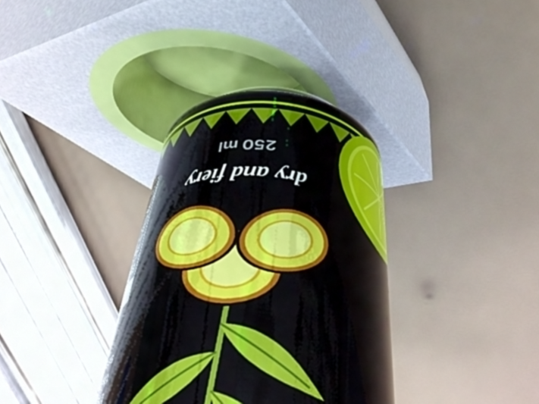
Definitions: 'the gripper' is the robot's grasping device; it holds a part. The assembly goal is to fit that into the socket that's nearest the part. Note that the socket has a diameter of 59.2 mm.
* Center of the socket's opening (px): [214, 110]
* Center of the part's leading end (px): [274, 144]
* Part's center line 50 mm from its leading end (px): [255, 323]
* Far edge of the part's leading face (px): [263, 193]
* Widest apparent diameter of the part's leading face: 174 px
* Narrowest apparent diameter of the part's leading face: 110 px
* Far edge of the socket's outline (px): [211, 156]
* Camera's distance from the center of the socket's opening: 17.7 cm
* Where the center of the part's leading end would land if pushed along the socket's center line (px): [278, 104]
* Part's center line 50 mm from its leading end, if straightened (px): [253, 335]
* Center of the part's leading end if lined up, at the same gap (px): [207, 149]

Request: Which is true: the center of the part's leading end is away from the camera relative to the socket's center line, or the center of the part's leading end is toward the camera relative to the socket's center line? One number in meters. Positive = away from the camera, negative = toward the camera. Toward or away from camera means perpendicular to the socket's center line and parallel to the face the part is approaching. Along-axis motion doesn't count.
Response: -0.0080

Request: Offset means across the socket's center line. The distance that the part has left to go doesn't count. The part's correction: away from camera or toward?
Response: Away from the camera.

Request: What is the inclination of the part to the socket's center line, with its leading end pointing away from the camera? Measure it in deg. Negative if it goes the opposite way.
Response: 10

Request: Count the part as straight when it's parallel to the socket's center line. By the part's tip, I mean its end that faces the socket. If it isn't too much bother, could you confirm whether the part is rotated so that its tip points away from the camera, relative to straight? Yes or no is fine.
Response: Yes
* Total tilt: 10 degrees
